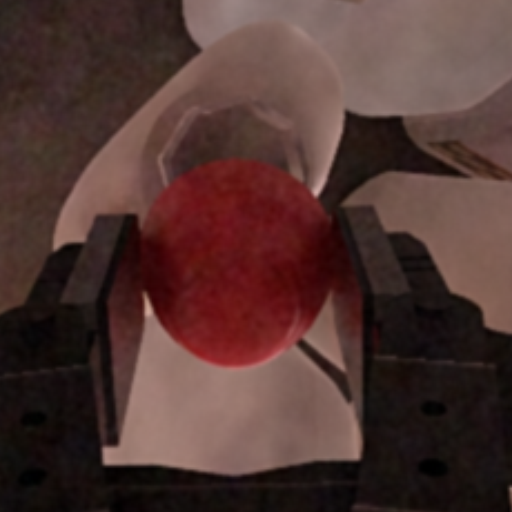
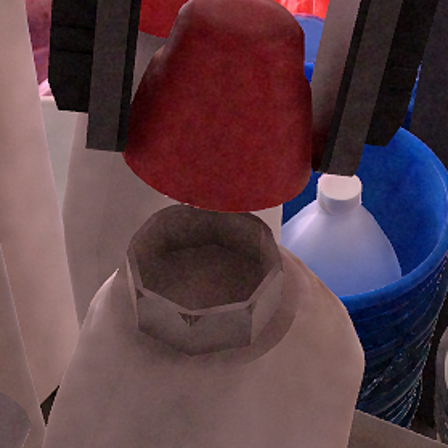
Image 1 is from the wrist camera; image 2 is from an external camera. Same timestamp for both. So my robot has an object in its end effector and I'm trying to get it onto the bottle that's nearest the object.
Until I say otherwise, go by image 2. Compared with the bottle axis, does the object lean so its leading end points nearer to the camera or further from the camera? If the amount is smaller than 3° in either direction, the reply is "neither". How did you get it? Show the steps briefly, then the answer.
Leading end at (215, 155)
20 mm back along its center line: (235, 58)
If it were straight, that would be at (215, 66)
The difference has a component of 10.2 px further from the camera
At about 3.77 px/mm, that's 10.2 / 3.77 = 2.7 mm
Its tail end leans asin(2.7 / 20) = 8° that way, so its leading end points nearer to the camera
So: Nearer
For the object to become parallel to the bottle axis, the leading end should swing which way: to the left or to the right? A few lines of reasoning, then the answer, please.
Leading end at (215, 155)
20 mm back along its center line: (235, 58)
If it were straight, that would be at (215, 66)
The difference has a component of 20.4 px to the right
At about 6.01 px/mm, that's 20.4 / 6.01 = 3.4 mm
Its tail end leans asin(3.4 / 20) = 10° that way, so its leading end points to the left
So: Right
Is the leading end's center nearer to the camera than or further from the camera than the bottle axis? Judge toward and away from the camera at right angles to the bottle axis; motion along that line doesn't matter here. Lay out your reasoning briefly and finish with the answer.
Leading end at (215, 155), bottle at (204, 255)
Gap along the axis ≈ 10.2 mm
Pushed straight on, it lands at (215, 195)
Its miss has a component of 59.3 px further from the camera
Scale that way ≈ 3.97 px/mm
Offset = 59.3 / 3.97 = 14.9 mm
So: Further
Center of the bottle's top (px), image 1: (237, 169)
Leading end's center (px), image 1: (236, 255)
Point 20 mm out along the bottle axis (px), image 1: (256, 172)
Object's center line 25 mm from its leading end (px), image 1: (235, 298)
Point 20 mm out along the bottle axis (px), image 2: (202, 173)
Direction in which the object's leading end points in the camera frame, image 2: [-0.18, 0.73, 0.66]
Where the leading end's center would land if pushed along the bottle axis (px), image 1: (228, 249)
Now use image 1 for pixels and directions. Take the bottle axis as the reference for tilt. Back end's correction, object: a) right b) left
a
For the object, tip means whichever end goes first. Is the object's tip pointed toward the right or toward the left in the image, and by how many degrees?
Toward the right, 10°
